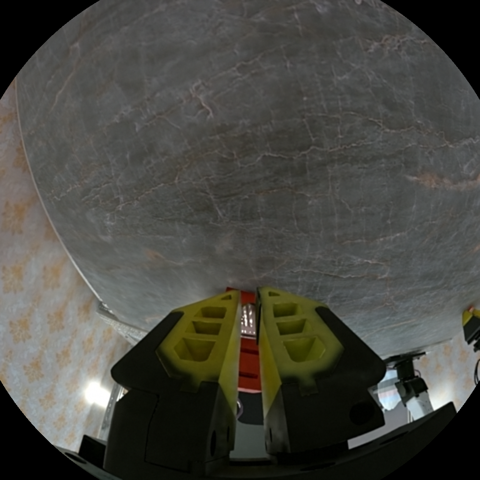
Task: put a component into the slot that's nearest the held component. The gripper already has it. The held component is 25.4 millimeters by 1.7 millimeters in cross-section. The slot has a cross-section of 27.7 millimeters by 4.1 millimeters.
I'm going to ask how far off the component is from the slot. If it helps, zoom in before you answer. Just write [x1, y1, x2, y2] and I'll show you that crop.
[180, 260, 310, 390]
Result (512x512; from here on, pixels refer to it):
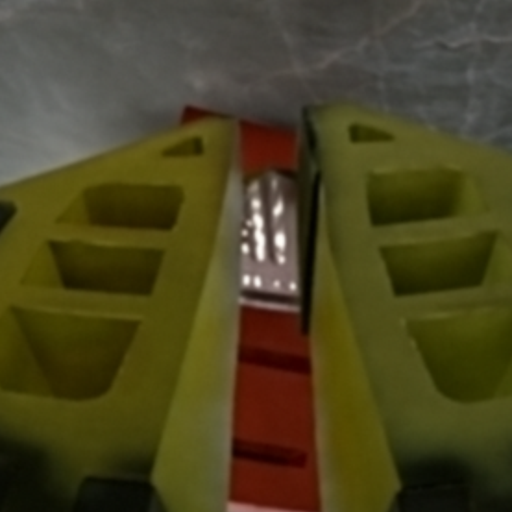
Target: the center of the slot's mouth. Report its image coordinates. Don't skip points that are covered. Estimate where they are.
(256, 356)
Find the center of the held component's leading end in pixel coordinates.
(277, 304)
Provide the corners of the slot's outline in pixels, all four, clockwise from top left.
(194, 333), (320, 359), (318, 376), (190, 350)
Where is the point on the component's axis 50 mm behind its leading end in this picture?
(270, 173)
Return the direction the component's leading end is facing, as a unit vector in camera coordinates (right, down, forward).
[0.06, 0.76, 0.65]
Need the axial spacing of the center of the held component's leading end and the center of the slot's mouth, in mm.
24.7 mm
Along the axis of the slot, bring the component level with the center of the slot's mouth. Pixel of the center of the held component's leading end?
(248, 338)
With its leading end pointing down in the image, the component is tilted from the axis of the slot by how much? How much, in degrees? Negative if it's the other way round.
2
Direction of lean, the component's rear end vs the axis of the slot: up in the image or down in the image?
Up
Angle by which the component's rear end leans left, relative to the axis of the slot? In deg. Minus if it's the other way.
15
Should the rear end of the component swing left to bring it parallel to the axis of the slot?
No
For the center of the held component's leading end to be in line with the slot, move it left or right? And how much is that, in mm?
Right, 1.9 mm
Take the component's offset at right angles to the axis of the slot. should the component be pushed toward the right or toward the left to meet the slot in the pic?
toward the right
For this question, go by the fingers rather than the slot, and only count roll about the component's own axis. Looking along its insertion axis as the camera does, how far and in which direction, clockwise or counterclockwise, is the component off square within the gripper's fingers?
It's 10° clockwise off square in the fingers.
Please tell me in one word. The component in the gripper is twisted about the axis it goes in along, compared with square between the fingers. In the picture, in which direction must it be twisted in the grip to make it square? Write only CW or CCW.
CCW
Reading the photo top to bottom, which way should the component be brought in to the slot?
Toward the bottom
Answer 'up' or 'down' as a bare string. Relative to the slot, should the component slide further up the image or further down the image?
down
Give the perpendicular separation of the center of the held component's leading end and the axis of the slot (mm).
4.4 mm
